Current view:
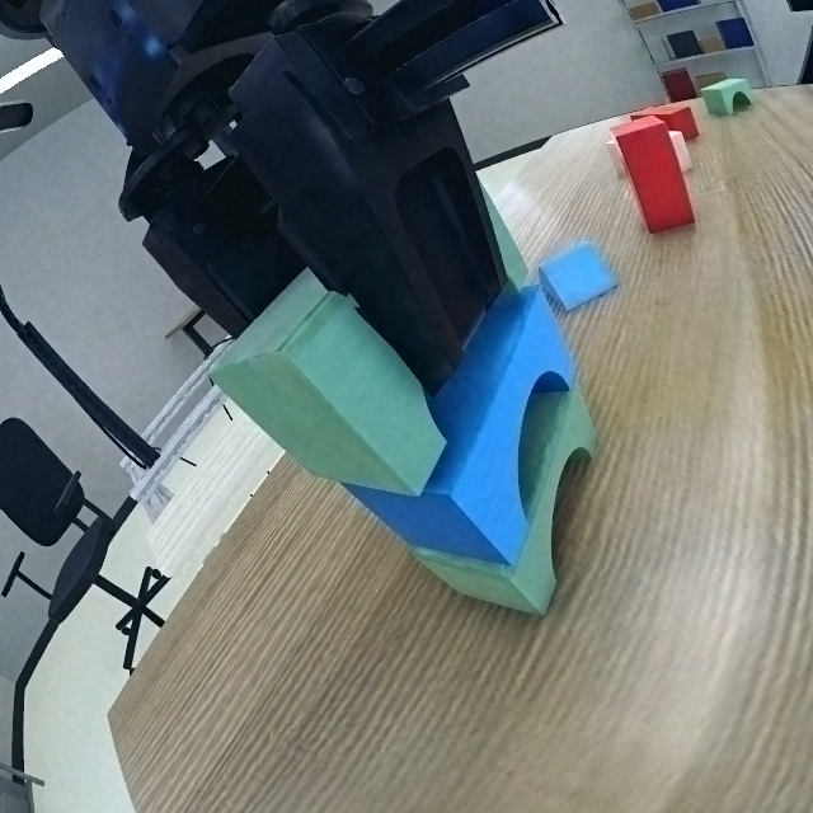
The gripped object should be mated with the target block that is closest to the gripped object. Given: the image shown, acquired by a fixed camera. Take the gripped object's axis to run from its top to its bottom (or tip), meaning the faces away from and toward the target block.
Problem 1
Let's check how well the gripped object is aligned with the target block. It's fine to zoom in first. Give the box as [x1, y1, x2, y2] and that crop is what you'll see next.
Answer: [220, 190, 600, 570]
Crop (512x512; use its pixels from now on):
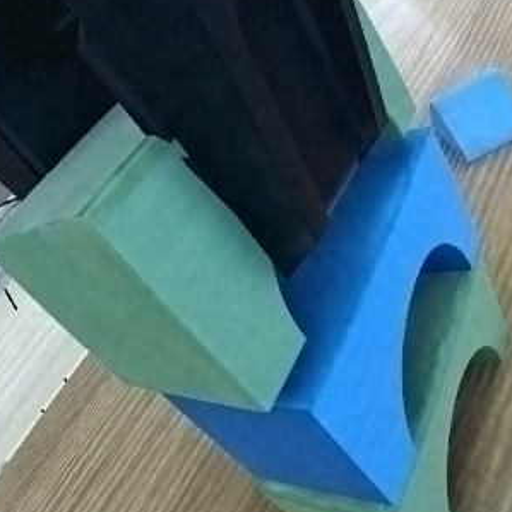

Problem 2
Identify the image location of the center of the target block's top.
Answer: [306, 242]

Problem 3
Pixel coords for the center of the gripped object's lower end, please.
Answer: [284, 235]

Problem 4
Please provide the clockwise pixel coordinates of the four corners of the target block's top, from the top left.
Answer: [301, 151], [432, 120], [311, 412], [152, 390]

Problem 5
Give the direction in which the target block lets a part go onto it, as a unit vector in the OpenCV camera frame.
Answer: [0.53, 0.67, 0.52]

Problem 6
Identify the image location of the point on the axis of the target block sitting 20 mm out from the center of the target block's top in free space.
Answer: [237, 143]

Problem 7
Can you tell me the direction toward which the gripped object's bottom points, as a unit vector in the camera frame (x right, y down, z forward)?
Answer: [0.54, 0.66, 0.53]

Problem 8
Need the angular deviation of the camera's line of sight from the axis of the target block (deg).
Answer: 59°

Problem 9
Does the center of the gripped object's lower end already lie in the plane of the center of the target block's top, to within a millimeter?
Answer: no

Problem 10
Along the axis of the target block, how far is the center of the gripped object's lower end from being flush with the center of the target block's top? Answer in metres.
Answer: 0.003 m

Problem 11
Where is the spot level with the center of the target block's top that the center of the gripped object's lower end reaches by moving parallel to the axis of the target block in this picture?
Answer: [294, 250]

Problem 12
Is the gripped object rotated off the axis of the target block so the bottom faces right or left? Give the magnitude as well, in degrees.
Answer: right, 1°

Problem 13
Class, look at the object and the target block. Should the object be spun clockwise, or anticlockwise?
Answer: anticlockwise

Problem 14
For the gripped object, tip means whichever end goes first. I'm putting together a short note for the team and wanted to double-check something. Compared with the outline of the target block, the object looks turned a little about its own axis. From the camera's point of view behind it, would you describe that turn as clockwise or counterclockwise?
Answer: Clockwise

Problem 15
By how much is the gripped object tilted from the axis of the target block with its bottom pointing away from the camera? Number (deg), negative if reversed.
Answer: 0
